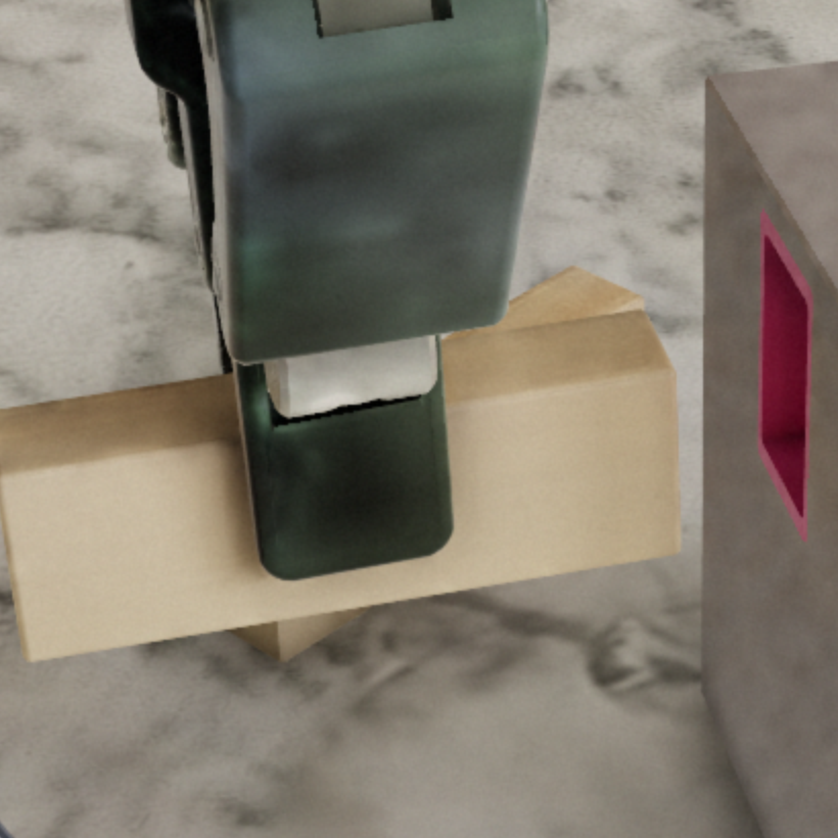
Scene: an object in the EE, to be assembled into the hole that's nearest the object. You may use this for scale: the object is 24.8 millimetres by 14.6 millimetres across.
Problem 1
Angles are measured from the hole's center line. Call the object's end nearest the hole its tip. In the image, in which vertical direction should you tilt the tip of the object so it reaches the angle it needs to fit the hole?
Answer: Down
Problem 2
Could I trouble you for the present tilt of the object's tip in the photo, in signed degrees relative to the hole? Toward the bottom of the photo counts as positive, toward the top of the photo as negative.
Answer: -1.7°
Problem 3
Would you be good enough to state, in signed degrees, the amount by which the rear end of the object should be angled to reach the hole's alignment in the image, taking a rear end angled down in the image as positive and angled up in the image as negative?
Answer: -1.7°
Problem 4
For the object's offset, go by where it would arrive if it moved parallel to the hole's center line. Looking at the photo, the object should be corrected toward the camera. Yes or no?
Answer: Yes
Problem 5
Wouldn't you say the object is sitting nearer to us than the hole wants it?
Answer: No
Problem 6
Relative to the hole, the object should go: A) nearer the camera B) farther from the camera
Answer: A
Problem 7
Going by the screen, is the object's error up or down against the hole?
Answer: The error is down on the screen.
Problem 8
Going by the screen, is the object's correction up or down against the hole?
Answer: The correction is up on the screen.
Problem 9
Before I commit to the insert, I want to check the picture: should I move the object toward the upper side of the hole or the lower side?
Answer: Move it toward the upper side in the picture.
